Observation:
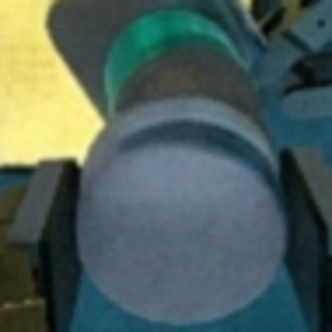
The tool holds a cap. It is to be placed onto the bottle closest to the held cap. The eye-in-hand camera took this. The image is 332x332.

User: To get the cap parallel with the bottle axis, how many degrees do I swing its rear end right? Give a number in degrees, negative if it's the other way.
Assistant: 6
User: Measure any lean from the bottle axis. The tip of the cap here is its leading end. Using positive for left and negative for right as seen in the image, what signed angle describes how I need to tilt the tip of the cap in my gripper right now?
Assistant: 6°
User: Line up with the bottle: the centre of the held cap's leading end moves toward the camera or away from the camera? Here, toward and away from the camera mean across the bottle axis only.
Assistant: Away
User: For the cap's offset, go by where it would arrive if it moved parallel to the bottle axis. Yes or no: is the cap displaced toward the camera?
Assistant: Yes
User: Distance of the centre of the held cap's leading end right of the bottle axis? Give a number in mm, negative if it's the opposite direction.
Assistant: -6
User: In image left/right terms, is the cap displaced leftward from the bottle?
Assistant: Yes
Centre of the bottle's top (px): (205, 165)
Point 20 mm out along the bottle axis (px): (221, 213)
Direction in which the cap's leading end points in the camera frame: [0.02, -0.33, 0.94]
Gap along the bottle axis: 14 mm
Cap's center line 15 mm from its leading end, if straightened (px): (190, 221)
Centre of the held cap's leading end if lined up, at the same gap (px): (216, 198)
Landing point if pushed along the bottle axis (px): (170, 149)
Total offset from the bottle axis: 9 mm
